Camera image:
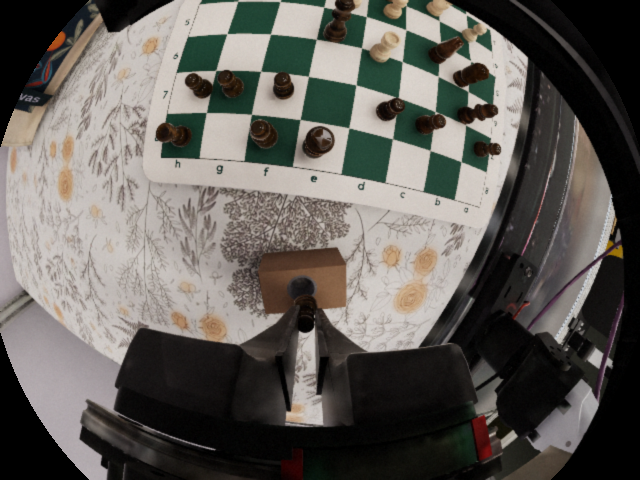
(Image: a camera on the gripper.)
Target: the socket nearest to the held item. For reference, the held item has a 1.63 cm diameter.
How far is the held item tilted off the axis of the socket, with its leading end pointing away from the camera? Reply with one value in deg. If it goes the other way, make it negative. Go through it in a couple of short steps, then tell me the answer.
Leading end at (305, 304)
20 mm back along its center line: (305, 320)
If it were straight, that would be at (307, 322)
The difference has a component of 1.6 px nearer to the camera
At about 1.26 px/mm, that's 1.6 / 1.26 = 1.3 mm
Its back end leans asin(1.3 / 20) = 4° that way, so its leading end points further from the camera
So: 4

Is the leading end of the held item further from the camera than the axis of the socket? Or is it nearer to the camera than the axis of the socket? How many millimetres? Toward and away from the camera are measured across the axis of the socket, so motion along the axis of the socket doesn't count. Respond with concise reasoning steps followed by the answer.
Leading end at (305, 304), socket at (302, 288)
Gap along the axis ≈ 8.6 mm
Pushed straight in, it lands at (305, 298)
Its miss has a component of 9.5 px further from the camera
Scale that way ≈ 1.2 px/mm
Offset = 9.5 / 1.2 = 7.9 mm
So: 7.9 mm further

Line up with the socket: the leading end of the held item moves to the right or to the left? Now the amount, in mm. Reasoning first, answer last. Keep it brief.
Leading end at (305, 304), socket at (302, 288)
Gap along the axis ≈ 8.6 mm
Pushed straight in, it lands at (305, 298)
Its miss has a component of 2.2 px to the right
Scale that way ≈ 1.4 px/mm
Offset = 2.2 / 1.4 = 1.6 mm
So: 1.6 mm left

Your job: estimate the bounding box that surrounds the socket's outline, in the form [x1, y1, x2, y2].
[289, 277, 314, 299]

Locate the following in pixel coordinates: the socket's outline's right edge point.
(314, 287)

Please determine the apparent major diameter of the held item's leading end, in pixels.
24

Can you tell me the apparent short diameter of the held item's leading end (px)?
20

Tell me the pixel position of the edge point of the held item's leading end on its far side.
(306, 314)

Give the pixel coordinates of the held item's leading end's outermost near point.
(304, 294)

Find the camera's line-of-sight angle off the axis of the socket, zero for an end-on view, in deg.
30

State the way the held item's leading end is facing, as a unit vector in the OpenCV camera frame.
[-0.04, -0.25, 0.97]

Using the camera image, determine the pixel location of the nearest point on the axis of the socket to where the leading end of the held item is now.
(302, 295)

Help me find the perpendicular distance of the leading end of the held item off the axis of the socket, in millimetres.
8.1
